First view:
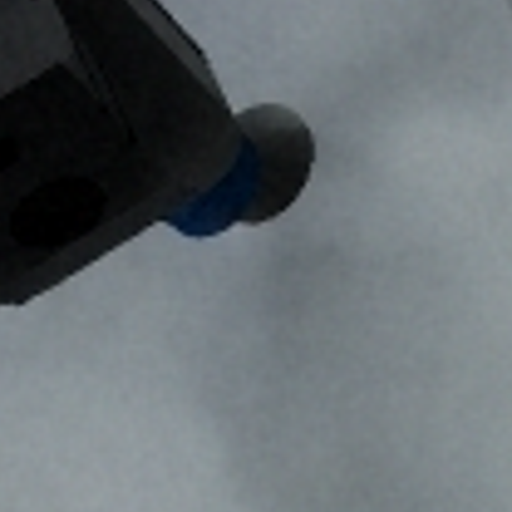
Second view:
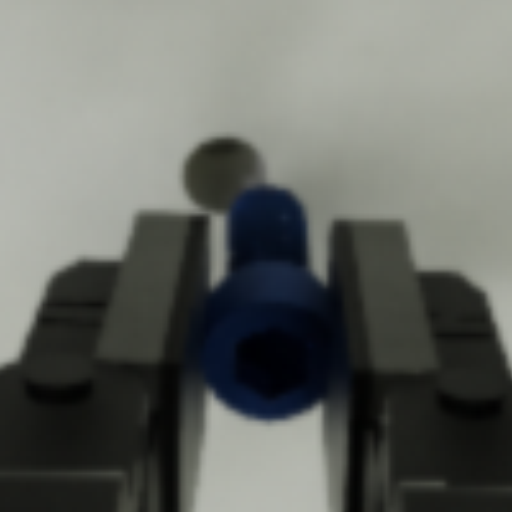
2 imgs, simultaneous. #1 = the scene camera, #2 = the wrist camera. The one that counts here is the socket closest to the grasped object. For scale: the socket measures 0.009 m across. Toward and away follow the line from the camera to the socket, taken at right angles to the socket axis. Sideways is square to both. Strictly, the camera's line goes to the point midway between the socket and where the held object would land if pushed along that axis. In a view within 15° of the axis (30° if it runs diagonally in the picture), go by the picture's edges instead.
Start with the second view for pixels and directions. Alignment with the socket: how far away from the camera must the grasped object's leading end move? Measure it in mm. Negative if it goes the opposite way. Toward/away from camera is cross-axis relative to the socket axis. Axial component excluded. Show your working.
The second view: leading end at (266, 218), socket at (225, 176)
The first view: leading end at (213, 184), socket at (258, 163)
Let g be the gap along the axis, d the offset away from the second view's camera, and s the offset to the right in the second view
s ≈ 3.8 mm
In the second view it looks 4.7 mm out along the axis: 0.47 g + 0.88 d - 0.02 s = 4.7
In the first view it looks 2.9 mm across the axis (down is positive): 0.95 d + 0.32 s = 2.9
Solving: g = 6.8 mm, d = 1.8 mm
Final answer: -1.8
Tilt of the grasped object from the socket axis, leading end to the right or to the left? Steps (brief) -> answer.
Leading end at (266, 218)
20 mm back along its center line: (269, 314)
If it were straight, that would be at (281, 322)
The difference has a component of 10.8 px to the left
At about 10.59 px/mm, that's 10.8 / 10.59 = 1.0 mm
Its back end leans asin(1.0 / 20) = 3° that way, so its leading end points to the right
Final answer: right
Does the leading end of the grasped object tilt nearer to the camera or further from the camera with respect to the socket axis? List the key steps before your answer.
Leading end at (266, 218)
20 mm back along its center line: (269, 314)
If it were straight, that would be at (281, 322)
The difference has a component of 8.5 px nearer to the camera
At about 8.9 px/mm, that's 8.5 / 8.9 = 1.0 mm
Its back end leans asin(1.0 / 20) = 3° that way, so its leading end points further from the camera
Final answer: further
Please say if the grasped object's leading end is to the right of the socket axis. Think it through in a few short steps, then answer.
Leading end at (266, 218), socket at (225, 176)
Gap along the axis ≈ 6.9 mm
Pushed straight in, it lands at (262, 187)
Its miss has a component of 35.4 px to the right
Scale that way ≈ 9.3 px/mm
Offset = 35.4 / 9.3 = 3.8 mm
Final answer: yes
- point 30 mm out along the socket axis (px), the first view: (19, 19)
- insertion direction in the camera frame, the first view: [0.47, 0.31, 0.83]
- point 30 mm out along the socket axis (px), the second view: (240, 328)
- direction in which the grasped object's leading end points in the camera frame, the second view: [-0.03, -0.52, 0.85]
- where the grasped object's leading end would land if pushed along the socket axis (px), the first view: (265, 215)
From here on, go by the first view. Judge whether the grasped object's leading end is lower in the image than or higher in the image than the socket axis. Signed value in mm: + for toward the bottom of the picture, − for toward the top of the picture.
2.9
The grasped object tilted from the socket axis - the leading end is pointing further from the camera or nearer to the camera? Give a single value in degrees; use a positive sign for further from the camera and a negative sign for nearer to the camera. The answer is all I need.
-2
